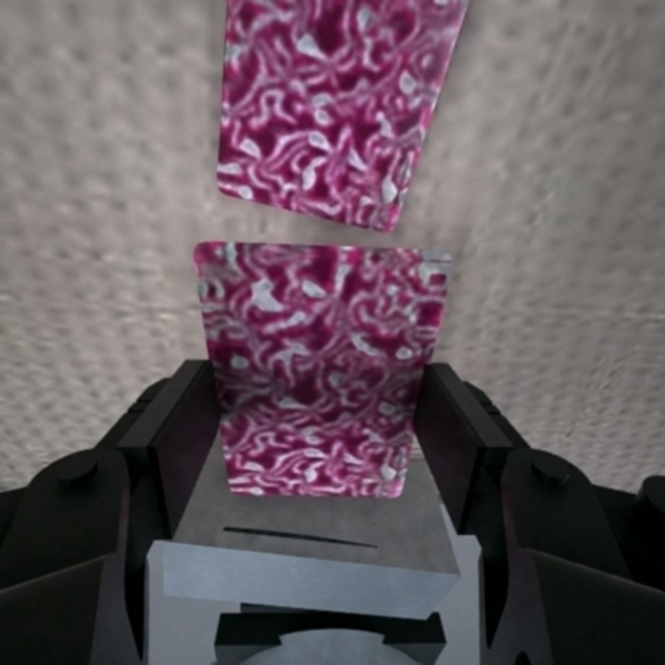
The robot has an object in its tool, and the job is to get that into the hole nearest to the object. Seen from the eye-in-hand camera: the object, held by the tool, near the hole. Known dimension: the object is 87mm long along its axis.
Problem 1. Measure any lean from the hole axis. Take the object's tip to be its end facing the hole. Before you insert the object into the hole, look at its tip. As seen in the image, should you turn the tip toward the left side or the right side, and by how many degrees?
The left side, 10 degrees
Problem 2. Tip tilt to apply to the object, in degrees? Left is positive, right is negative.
+10°
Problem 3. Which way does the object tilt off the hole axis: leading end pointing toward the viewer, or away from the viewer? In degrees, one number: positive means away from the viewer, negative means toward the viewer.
3
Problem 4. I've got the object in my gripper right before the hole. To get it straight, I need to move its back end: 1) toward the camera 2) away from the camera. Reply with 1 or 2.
2
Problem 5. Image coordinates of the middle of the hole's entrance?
x=302, y=536
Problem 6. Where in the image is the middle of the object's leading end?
x=316, y=495
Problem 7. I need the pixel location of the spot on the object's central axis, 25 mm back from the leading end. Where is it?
x=318, y=445
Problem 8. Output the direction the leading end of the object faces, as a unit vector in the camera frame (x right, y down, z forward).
[-0.05, 0.87, 0.50]
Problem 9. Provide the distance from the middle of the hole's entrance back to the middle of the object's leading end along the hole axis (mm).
24.9
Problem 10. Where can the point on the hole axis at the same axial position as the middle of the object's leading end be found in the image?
x=316, y=496
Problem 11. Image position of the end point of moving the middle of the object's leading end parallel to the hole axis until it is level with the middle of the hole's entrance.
x=302, y=536
